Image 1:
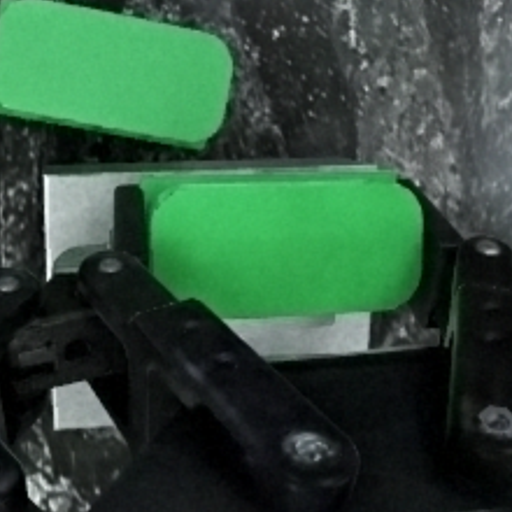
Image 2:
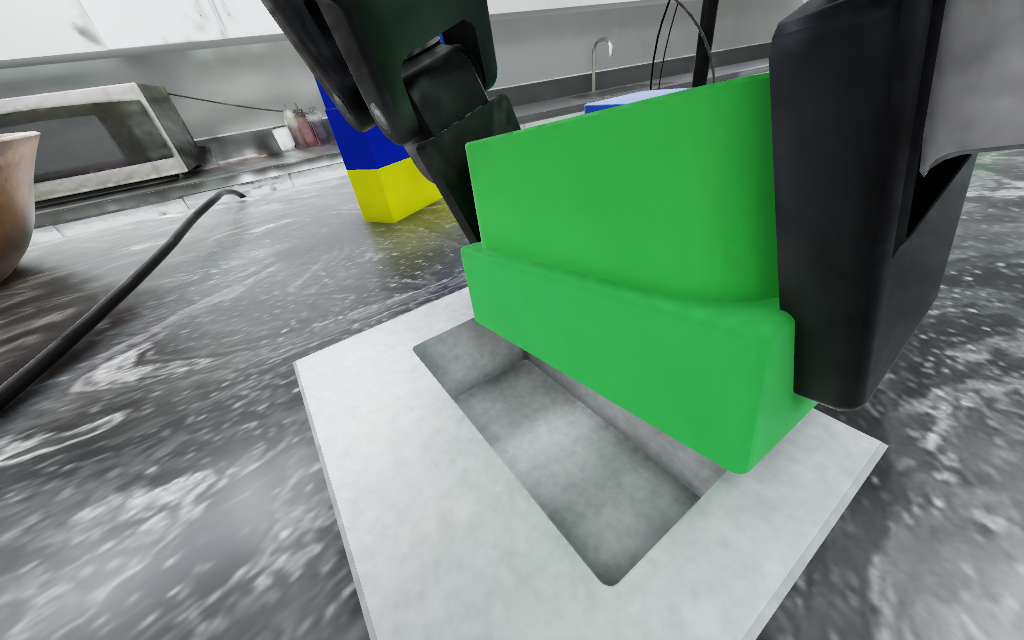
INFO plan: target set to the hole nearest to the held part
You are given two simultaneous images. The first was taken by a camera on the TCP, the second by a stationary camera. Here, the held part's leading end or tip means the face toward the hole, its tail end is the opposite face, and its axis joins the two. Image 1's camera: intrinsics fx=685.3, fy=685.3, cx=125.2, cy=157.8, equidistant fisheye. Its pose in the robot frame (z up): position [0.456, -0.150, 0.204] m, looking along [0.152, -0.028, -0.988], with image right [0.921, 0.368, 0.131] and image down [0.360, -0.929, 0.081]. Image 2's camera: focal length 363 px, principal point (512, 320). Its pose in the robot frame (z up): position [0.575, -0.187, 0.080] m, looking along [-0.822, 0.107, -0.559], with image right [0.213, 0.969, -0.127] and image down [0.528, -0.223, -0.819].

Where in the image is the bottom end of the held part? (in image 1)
(260, 232)
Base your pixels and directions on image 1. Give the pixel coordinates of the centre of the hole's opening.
(230, 279)
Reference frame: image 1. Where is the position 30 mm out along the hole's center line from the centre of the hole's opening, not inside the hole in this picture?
(266, 311)
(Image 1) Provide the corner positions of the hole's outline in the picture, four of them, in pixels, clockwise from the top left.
(112, 226), (339, 215), (334, 325), (114, 344)
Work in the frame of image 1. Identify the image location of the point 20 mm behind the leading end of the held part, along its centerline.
(275, 241)
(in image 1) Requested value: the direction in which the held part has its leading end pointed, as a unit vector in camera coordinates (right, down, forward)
[0.02, 0.00, 1.00]
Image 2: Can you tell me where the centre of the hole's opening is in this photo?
(544, 384)
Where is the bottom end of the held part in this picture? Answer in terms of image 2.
(616, 338)
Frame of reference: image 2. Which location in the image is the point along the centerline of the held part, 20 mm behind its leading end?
(614, 237)
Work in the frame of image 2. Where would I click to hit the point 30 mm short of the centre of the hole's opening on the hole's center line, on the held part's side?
(529, 247)
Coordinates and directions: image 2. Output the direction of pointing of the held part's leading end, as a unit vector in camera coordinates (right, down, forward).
[0.14, 0.90, 0.41]
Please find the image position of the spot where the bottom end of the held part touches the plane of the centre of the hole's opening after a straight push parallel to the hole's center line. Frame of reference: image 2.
(615, 365)
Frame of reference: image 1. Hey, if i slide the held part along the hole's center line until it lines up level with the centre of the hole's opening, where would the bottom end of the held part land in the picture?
(251, 227)
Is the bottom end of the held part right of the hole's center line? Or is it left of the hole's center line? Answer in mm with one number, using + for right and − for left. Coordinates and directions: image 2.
+14
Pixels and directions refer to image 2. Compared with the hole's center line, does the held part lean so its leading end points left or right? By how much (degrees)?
2° right
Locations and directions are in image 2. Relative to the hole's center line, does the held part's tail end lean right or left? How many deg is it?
2° left
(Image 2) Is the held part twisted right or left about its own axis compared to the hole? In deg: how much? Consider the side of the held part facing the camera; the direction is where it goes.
0°
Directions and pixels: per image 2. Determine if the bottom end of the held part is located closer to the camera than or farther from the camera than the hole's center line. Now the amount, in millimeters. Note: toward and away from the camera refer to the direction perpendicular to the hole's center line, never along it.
5 mm farther
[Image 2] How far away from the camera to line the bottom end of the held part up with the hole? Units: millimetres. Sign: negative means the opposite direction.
-5
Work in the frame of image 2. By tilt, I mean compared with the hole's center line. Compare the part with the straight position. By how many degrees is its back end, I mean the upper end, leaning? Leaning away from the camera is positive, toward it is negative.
+10°
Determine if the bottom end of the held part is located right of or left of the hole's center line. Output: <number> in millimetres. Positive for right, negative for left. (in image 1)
+6
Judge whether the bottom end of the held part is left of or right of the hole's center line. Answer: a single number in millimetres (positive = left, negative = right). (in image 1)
-6
